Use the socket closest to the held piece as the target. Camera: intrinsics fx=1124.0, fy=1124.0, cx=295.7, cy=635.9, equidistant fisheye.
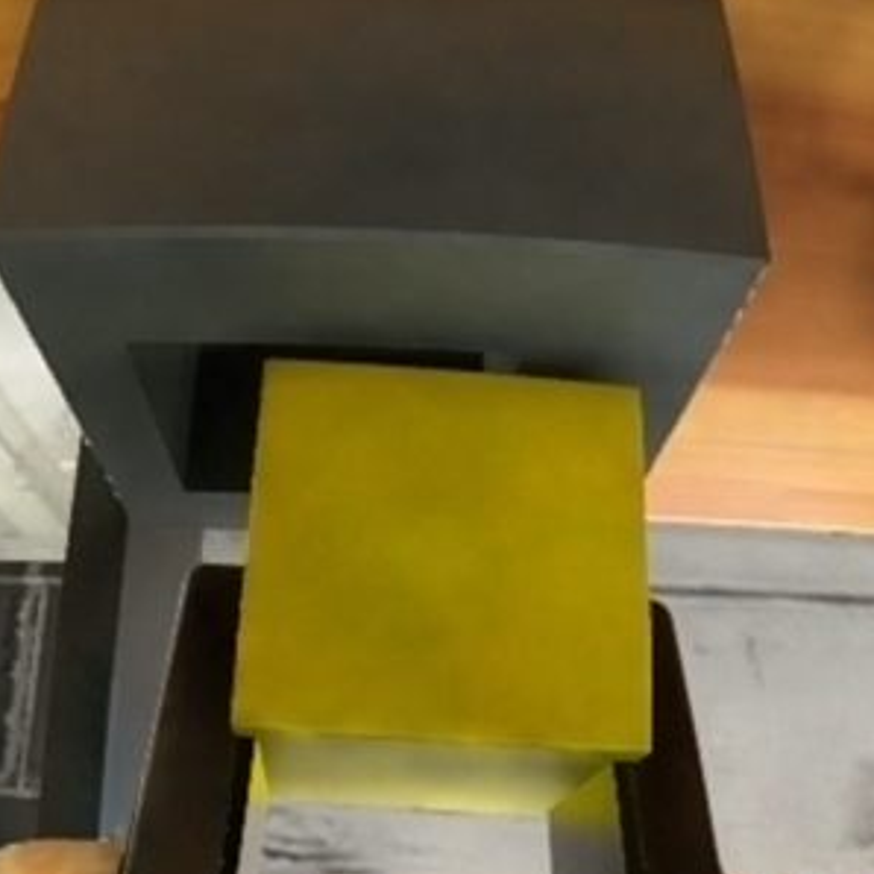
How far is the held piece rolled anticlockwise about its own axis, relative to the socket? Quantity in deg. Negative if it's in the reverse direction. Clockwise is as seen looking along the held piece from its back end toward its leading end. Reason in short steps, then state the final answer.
Across its leading end, its midline runs from (271, 444) to (597, 469)
Matched to the socket, that would run from (271, 448) to (598, 465)
So it's rolled about 3° clockwise
=> -3
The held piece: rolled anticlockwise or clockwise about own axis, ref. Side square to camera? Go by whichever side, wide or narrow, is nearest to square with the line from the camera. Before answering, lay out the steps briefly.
Across its leading end, its midline runs from (271, 444) to (597, 469)
Square to the camera, that would run from (272, 451) to (599, 462)
So it's rolled about 5° clockwise
=> clockwise
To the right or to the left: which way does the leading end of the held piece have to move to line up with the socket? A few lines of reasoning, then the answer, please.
Leading end at (436, 455), socket at (327, 431)
Gap along the axis ≈ 3.3 mm
Pushed straight in, it lands at (436, 422)
Its miss has a component of 109.3 px to the right
Scale that way ≈ 11.16 px/mm
Offset = 109.3 / 11.16 = 9.8 mm
=> left
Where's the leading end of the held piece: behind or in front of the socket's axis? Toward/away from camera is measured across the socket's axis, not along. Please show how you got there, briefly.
Leading end at (436, 455), socket at (327, 431)
Gap along the axis ≈ 3.3 mm
Pushed straight in, it lands at (436, 422)
Its miss has a component of 14.8 px toward the viewer
Scale that way ≈ 4.78 px/mm
Offset = 14.8 / 4.78 = 3.1 mm
=> in front
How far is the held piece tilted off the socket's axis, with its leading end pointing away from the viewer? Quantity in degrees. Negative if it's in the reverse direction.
2
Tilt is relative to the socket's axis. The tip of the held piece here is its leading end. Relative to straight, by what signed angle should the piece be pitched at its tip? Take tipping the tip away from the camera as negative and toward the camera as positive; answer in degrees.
+2°
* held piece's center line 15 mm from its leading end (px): (430, 619)
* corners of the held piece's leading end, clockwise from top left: (264, 357), (640, 387), (562, 531), (275, 511)
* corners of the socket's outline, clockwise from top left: (123, 341), (521, 354), (482, 504), (183, 491)
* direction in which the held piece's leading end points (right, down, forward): [0.07, -0.95, 0.29]
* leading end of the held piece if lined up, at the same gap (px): (325, 464)
